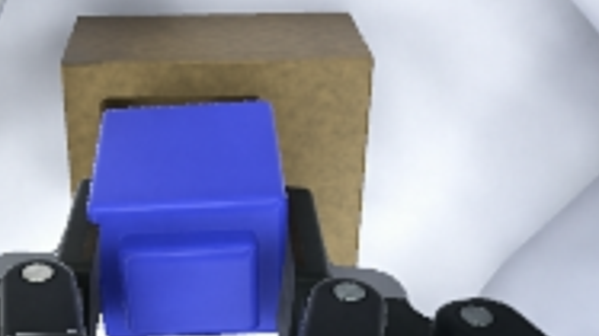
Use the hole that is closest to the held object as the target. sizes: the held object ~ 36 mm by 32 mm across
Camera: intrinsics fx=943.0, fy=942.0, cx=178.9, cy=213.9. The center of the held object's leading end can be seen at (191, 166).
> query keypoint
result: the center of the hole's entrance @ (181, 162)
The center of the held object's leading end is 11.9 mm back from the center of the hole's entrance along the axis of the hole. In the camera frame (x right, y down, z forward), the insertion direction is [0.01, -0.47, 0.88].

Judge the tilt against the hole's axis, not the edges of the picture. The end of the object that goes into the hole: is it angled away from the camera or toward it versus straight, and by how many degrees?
Toward the camera, 6°
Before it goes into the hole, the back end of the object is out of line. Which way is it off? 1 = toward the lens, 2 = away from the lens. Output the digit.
2
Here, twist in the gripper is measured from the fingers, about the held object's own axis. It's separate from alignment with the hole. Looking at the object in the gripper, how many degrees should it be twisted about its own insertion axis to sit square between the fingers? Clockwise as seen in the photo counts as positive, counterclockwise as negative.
7°
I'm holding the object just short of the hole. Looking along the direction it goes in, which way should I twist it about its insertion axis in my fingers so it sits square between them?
Clockwise
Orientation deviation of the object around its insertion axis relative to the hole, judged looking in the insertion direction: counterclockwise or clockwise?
counterclockwise
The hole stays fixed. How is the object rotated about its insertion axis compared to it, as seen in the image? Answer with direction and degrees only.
counterclockwise 3 degrees
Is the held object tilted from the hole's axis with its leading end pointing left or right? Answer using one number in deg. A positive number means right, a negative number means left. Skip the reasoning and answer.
0
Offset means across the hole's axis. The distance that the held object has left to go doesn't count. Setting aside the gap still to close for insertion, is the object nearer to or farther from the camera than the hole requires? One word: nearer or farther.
nearer
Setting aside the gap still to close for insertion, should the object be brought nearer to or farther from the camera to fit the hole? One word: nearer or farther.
farther
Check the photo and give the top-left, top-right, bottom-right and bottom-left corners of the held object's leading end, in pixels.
(102, 106), (271, 97), (273, 222), (117, 229)
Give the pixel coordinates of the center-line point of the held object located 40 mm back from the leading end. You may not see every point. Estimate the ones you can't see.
(191, 277)
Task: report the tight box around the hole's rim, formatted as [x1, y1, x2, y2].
[99, 95, 262, 224]
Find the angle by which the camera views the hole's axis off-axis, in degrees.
25°
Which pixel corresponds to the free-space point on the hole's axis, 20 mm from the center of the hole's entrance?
(181, 201)
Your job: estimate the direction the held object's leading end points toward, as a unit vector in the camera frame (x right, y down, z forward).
[0.01, -0.56, 0.83]
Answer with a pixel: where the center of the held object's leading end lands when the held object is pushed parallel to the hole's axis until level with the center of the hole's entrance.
(190, 144)
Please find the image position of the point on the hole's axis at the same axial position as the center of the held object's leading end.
(181, 184)
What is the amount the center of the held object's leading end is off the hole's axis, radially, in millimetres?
4.9 mm
